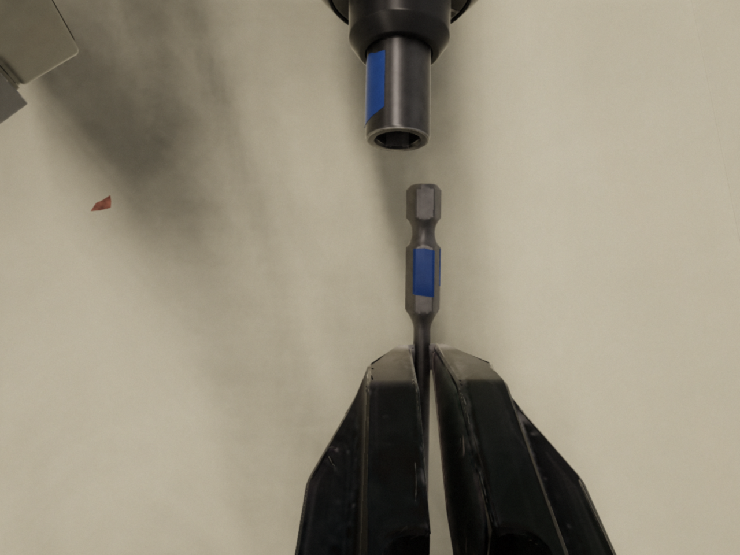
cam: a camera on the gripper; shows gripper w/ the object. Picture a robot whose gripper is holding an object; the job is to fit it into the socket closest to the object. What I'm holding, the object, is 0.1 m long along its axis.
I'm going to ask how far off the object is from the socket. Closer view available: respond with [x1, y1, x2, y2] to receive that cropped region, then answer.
[320, 90, 550, 320]
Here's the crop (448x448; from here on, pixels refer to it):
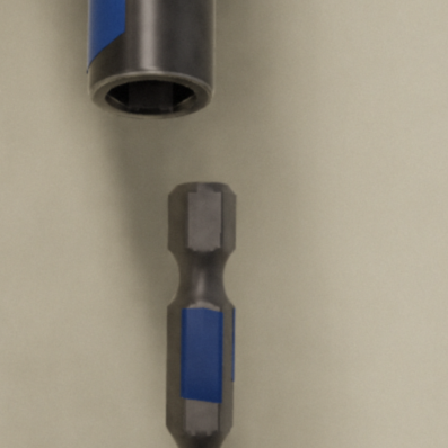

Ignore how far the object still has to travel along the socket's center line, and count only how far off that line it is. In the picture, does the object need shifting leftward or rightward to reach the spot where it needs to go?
It needs shifting leftward.

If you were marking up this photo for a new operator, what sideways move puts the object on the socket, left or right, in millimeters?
Left, 4.7 mm

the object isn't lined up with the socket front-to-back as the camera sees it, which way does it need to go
forward, toward the camera

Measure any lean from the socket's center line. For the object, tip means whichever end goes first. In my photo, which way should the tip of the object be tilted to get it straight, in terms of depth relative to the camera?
Away from the camera

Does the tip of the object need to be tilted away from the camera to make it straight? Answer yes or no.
yes
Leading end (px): [202, 184]
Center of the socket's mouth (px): [151, 98]
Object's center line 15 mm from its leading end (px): [200, 328]
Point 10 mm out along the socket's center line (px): [149, 218]

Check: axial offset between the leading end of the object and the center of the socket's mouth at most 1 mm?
Yes
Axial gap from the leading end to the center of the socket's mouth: 0.5 mm
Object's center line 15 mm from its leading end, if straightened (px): [200, 326]
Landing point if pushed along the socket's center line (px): [202, 179]
